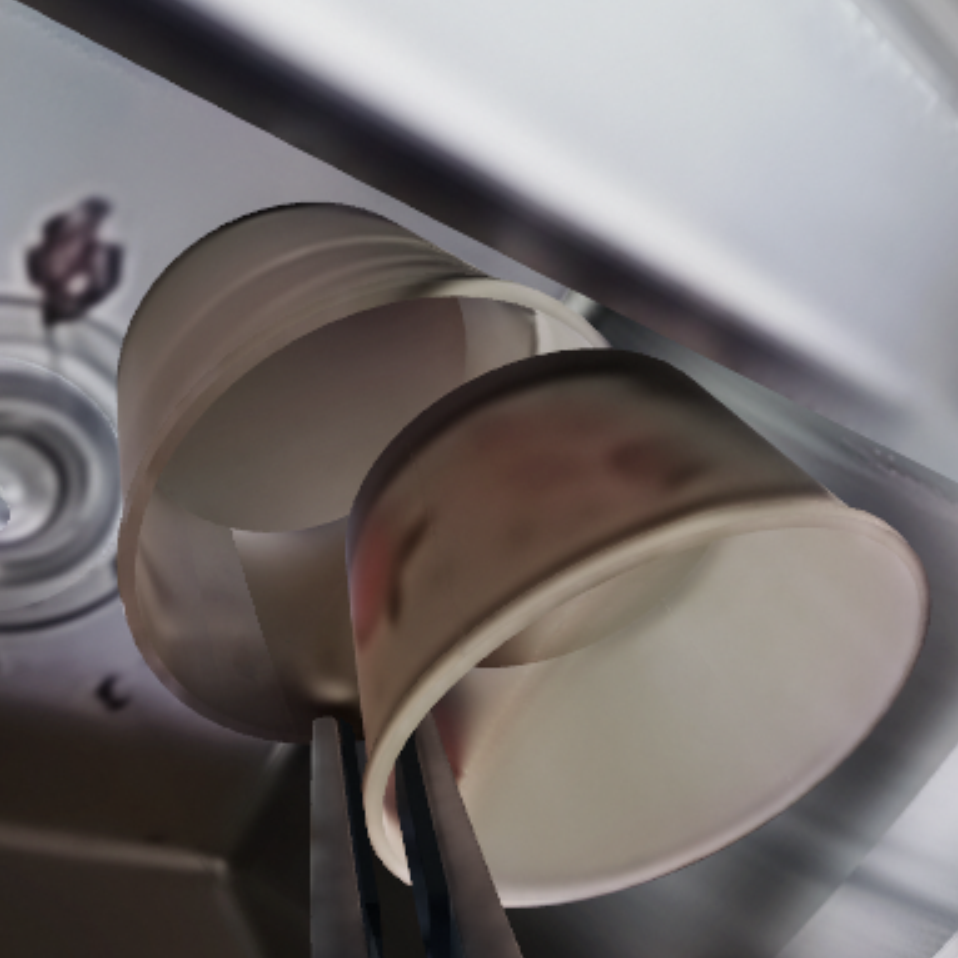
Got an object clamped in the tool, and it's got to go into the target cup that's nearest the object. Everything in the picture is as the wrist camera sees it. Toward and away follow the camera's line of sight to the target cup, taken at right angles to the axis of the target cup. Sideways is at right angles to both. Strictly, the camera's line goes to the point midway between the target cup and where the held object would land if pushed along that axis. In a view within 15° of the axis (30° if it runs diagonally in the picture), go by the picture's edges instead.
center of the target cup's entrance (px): (405, 543)
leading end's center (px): (545, 518)
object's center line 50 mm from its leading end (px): (636, 684)
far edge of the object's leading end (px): (614, 617)
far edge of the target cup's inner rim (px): (514, 667)
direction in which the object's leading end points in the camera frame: [-0.38, -0.46, 0.80]
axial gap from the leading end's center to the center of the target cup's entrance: 13 mm
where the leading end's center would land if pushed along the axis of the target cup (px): (519, 487)
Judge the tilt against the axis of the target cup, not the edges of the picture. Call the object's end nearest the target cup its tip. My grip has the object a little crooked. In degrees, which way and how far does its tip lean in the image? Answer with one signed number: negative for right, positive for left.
-10°
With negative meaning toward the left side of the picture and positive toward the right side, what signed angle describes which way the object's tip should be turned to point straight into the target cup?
-10°
